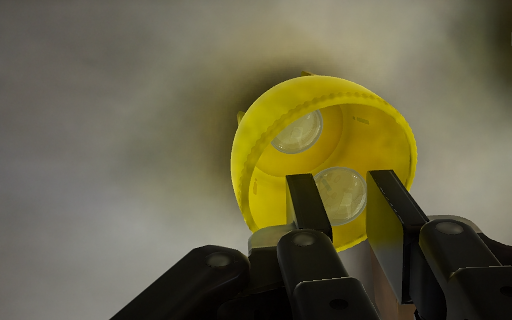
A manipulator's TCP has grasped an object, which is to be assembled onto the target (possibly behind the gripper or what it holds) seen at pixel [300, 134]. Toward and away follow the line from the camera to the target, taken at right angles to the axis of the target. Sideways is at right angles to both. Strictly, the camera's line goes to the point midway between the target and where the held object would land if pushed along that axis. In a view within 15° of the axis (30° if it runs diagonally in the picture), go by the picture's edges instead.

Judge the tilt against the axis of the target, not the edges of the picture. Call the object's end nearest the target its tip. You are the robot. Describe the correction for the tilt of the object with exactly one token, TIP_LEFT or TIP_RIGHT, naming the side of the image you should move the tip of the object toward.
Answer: TIP_LEFT
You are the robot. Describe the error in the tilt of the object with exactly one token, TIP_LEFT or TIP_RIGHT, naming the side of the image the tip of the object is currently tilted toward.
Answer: TIP_RIGHT
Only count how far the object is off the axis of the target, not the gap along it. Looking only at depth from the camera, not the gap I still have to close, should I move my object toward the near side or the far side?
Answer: Toward the near side.
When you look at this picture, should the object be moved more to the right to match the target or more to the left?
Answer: right
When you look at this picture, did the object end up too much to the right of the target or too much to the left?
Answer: left
